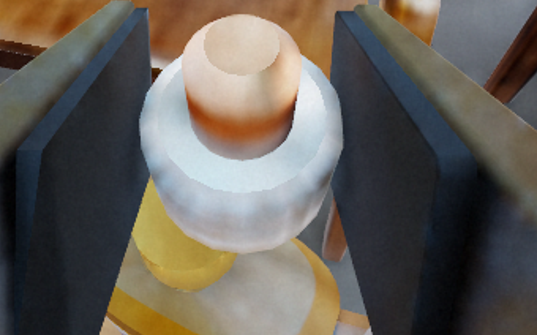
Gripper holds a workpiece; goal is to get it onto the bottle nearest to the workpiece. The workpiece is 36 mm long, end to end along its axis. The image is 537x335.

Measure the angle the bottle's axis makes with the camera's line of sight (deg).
23
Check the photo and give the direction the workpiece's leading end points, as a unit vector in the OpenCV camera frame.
[0.01, 0.54, 0.84]
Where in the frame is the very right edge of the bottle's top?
(239, 207)
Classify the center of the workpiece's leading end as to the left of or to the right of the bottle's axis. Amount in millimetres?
12.6 mm right
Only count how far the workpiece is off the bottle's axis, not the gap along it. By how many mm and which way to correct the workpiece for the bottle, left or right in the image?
12.6 mm left
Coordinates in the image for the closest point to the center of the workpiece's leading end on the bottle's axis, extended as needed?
(168, 149)
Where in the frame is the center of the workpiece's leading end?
(241, 165)
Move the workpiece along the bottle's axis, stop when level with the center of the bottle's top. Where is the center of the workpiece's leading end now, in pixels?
(243, 229)
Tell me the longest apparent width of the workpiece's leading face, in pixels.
174
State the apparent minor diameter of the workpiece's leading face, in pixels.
160
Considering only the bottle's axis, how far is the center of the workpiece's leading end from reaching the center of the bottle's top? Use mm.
31.7 mm
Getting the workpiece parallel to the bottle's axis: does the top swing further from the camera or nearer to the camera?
further
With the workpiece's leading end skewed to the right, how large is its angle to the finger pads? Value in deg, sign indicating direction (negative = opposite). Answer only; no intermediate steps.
1
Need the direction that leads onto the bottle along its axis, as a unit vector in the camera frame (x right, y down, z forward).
[0.01, 0.58, 0.82]
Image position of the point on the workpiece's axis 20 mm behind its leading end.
(241, 109)
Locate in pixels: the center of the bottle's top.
(185, 215)
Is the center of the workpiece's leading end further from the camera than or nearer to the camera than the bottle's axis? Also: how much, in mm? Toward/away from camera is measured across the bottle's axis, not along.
5.4 mm nearer
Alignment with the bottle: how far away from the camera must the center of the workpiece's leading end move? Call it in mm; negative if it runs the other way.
5.4
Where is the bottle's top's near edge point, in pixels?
(191, 270)
